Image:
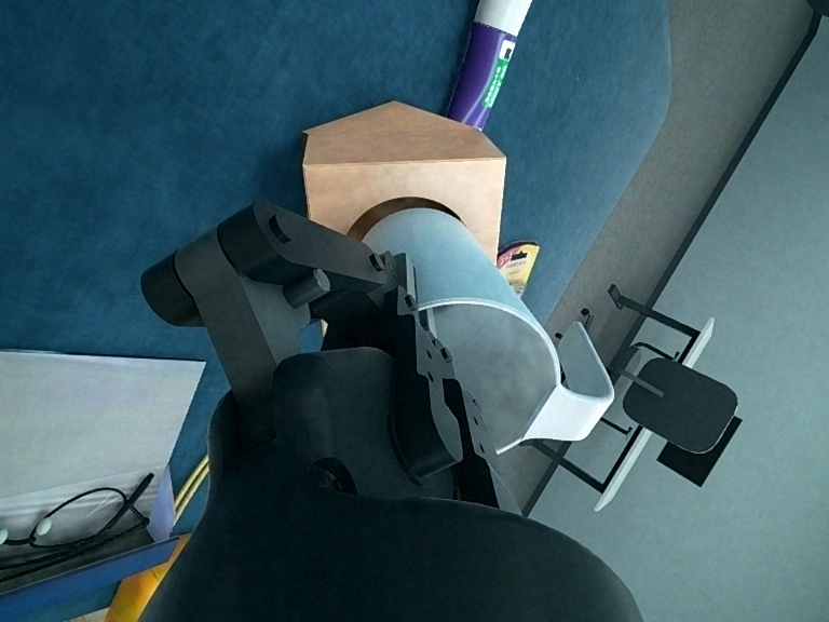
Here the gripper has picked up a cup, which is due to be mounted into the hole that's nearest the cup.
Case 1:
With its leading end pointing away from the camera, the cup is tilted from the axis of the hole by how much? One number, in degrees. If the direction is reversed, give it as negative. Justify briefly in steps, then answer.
If it were straight, the cup would be seen about 29° from end-on
It's seen about 28° from end-on
Its back end leans 29 - 28 = 1° towards the camera, so its leading end points away from the camera
Answer: +1
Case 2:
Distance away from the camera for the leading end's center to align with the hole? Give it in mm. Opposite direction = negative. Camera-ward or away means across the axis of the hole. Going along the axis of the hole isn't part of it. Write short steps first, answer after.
Leading end at [417, 265], hole at [407, 261]
Gap along the axis ≈ 0.5 mm
Pushed straight in, it lands at [416, 264]
Its miss has a component of 5.6 px away from the camera
Scale that way ≈ 1.67 px/mm
Offset = 5.6 / 1.67 = 3.4 mm
Answer: -3.4
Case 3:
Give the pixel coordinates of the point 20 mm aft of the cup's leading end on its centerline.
[421, 283]
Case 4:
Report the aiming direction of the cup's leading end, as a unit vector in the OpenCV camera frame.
[-0.12, -0.53, 0.84]
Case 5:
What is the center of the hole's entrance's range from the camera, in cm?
26.8 cm
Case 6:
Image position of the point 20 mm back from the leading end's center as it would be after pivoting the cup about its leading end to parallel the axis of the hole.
[422, 283]
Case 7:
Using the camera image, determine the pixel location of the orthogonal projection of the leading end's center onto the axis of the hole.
[408, 261]
